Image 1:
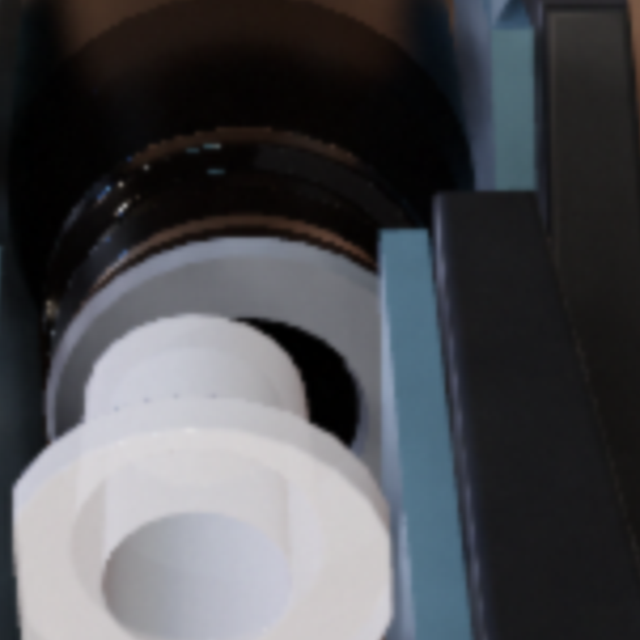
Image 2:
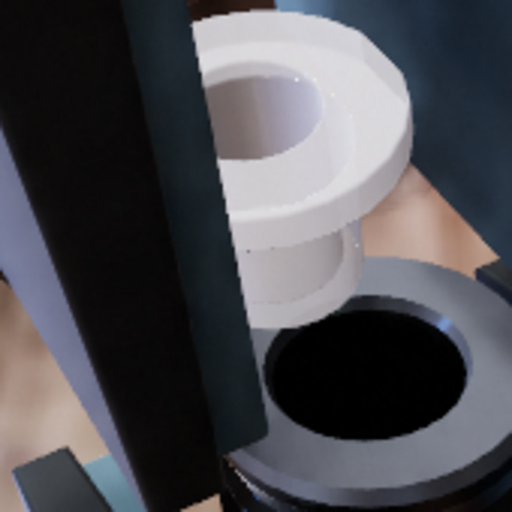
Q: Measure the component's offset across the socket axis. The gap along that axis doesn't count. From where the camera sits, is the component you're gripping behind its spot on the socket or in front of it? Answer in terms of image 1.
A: In front

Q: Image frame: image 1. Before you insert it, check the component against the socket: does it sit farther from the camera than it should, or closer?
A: Closer

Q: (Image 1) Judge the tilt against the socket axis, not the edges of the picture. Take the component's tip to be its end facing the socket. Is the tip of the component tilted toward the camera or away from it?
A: toward

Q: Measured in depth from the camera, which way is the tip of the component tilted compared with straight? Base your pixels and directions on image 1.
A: Toward the camera

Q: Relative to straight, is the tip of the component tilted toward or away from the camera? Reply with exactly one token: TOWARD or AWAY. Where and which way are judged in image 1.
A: TOWARD

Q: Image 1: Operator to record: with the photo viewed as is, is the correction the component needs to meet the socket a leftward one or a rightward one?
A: Rightward

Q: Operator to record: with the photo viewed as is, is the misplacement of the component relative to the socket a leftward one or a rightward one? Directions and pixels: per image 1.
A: Leftward

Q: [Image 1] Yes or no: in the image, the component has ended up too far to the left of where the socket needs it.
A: Yes
